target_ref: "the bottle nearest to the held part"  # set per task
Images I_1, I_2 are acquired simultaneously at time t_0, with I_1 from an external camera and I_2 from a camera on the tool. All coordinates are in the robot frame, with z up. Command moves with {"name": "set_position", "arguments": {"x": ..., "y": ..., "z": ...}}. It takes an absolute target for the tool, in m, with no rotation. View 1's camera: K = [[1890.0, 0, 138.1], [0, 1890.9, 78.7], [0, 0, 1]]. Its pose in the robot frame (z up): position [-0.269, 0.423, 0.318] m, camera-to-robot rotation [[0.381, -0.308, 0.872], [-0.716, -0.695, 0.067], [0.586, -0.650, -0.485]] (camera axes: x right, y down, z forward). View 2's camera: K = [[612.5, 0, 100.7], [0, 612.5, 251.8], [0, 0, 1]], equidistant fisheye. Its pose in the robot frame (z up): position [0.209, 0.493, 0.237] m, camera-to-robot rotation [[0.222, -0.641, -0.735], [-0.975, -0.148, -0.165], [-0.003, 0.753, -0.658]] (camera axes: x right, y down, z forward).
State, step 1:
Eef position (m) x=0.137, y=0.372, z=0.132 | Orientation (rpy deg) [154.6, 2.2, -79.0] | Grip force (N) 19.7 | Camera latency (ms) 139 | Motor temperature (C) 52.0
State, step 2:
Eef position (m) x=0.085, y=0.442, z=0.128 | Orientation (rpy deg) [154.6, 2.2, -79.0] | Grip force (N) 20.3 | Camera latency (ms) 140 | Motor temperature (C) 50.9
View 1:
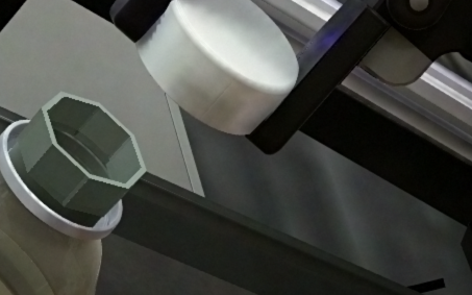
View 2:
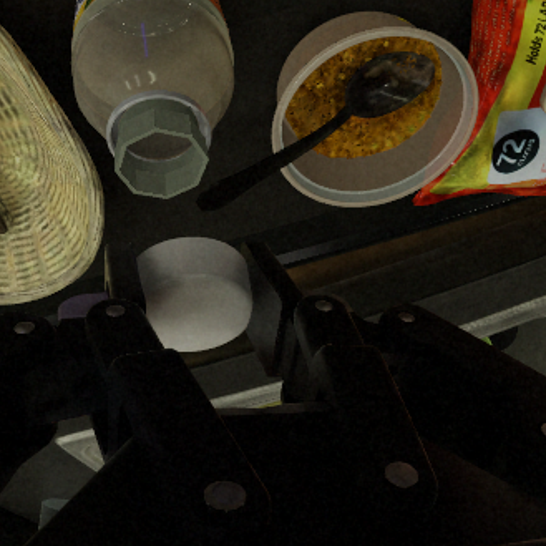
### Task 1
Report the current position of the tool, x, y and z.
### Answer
x=0.085, y=0.442, z=0.128
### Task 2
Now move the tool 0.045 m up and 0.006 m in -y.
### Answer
{"name": "set_position", "arguments": {"x": 0.085, "y": 0.436, "z": 0.173}}
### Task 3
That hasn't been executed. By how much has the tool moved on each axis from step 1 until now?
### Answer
x=-0.052, y=0.070, z=-0.004
